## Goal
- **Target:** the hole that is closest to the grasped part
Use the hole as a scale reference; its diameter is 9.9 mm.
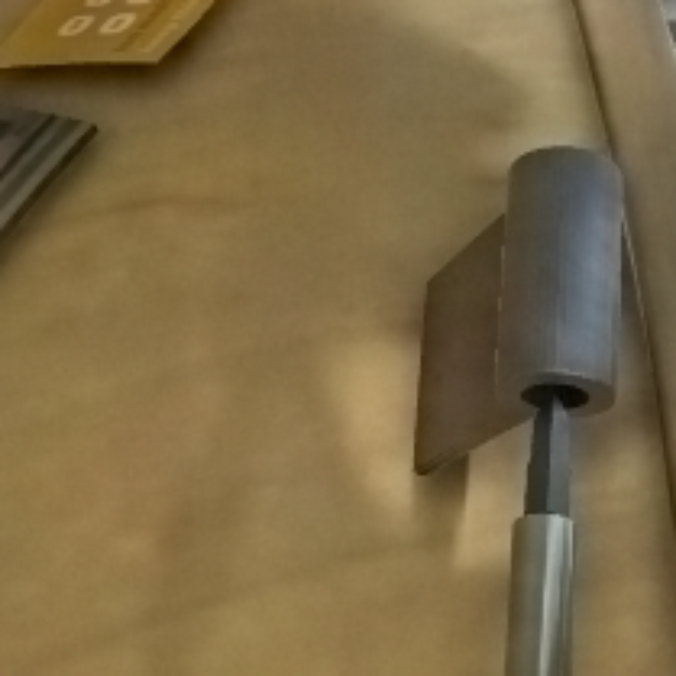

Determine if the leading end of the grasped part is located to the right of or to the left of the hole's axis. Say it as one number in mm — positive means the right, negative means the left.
-0.4
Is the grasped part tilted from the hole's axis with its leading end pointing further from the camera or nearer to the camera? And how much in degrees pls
further, 8 deg
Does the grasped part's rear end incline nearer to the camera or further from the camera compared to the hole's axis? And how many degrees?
nearer, 8 deg
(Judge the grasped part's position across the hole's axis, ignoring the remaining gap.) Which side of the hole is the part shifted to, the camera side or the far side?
The camera side, 3.2 mm.
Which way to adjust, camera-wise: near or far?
Far.
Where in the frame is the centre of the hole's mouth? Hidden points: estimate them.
(555, 396)
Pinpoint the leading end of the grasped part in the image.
(552, 398)
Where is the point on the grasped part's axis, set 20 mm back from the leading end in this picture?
(546, 516)
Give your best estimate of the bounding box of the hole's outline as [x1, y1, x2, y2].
[520, 383, 590, 409]
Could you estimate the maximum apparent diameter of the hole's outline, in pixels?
70 px
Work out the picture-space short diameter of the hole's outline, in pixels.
26 px
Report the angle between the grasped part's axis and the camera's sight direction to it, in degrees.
57 deg
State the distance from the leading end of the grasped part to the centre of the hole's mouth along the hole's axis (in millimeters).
1.8 mm
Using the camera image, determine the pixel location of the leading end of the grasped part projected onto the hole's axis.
(554, 407)
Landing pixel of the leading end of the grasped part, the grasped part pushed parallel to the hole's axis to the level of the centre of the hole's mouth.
(553, 388)
